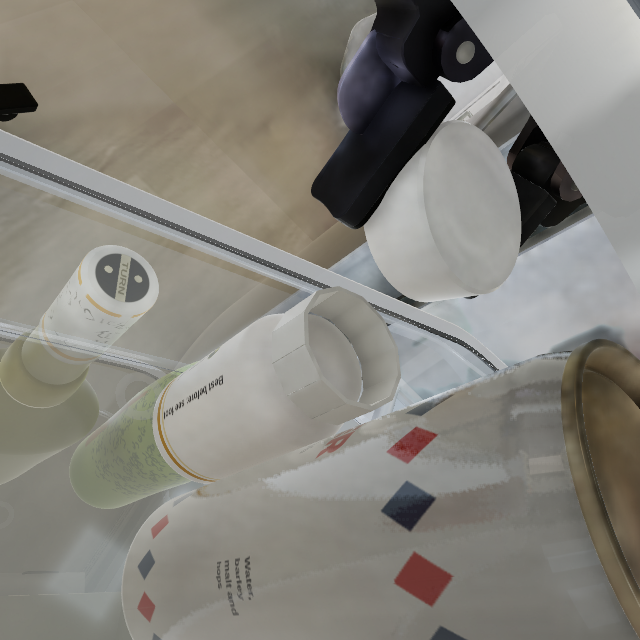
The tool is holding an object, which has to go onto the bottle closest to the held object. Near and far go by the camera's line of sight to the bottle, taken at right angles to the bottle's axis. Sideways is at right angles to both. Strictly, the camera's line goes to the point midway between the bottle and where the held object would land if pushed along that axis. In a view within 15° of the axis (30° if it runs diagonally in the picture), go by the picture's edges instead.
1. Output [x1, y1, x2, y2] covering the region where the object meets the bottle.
[220, 140, 610, 530]
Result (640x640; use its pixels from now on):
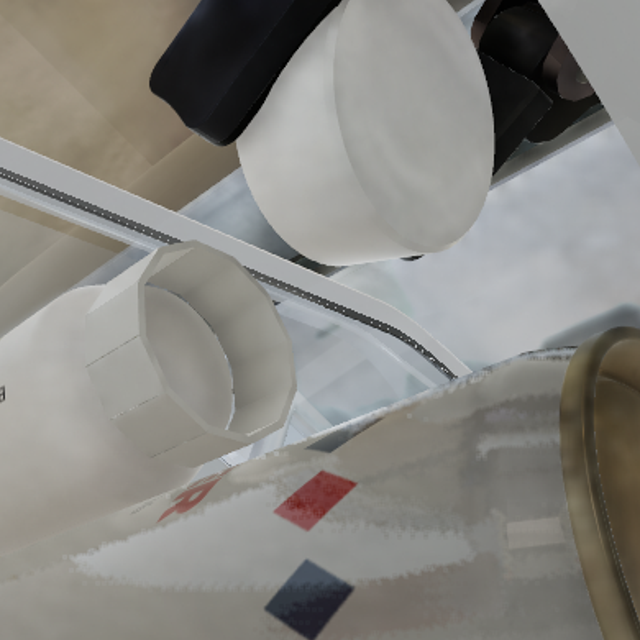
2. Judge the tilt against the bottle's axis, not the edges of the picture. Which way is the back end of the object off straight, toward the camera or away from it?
Toward the camera, by 11°.
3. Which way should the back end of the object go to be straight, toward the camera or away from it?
Away from the camera, by 11°.
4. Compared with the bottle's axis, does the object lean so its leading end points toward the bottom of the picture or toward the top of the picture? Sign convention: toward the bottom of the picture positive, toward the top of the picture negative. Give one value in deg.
-16
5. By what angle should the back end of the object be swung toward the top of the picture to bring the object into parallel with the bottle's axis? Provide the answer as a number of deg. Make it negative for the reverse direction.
16
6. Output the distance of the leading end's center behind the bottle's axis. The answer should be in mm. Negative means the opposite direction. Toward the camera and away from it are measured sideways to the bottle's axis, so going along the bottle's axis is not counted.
16.5
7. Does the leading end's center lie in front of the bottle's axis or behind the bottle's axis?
Behind
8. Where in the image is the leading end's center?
(325, 135)
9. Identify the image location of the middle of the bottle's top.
(222, 337)
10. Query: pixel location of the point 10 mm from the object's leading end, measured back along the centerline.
(375, 121)
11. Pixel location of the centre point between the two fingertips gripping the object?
(279, 190)
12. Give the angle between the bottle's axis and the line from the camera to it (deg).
50
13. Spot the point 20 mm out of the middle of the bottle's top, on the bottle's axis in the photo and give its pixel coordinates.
(308, 292)
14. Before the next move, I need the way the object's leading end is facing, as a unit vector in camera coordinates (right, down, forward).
[-0.64, 0.08, 0.76]
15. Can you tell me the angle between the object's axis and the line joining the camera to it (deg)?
53
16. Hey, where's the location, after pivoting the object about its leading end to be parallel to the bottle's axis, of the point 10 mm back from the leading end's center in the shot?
(373, 103)
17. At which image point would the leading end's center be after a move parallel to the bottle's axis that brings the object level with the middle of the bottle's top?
(211, 212)
